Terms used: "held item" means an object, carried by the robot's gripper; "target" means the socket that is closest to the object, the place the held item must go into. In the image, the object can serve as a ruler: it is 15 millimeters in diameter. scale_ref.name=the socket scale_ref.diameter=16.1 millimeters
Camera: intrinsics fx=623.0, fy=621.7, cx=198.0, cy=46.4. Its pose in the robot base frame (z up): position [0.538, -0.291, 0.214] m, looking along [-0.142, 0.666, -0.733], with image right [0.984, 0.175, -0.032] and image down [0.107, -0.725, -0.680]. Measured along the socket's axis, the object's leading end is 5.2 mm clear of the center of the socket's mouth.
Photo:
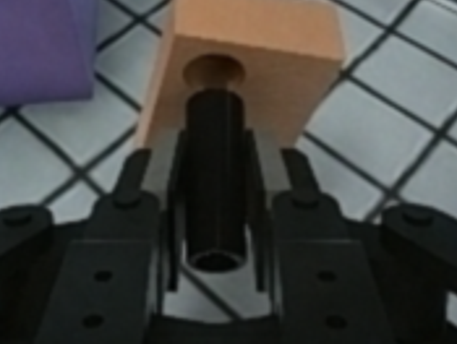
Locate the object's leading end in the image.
(215, 105)

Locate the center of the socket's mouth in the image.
(214, 74)

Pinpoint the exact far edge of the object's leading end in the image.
(215, 121)

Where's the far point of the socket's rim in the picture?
(214, 94)

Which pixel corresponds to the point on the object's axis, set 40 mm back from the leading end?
(216, 257)

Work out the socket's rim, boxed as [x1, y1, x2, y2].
[182, 53, 245, 94]

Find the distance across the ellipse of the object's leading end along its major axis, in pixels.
59 px

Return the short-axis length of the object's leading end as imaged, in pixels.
34 px

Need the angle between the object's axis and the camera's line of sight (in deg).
54.1 degrees

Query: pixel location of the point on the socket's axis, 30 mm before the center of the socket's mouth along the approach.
(215, 177)

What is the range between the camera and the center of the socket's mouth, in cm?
15.9 cm

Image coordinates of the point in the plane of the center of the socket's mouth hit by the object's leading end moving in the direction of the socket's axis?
(214, 89)

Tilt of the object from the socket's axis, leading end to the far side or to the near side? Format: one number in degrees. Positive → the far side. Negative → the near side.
-1.6

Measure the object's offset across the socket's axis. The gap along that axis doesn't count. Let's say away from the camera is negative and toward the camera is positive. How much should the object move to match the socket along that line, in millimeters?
+6.0 mm

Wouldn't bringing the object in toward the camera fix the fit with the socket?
Yes

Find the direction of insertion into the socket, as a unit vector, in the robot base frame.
[-0.17, 0.99, 0.00]

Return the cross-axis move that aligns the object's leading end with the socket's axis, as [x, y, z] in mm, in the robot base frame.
[-0.1, 0.0, 6.0]

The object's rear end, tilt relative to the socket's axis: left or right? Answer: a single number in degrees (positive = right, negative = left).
-0.3

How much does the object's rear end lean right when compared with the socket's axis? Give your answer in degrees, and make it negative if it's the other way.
-0.3
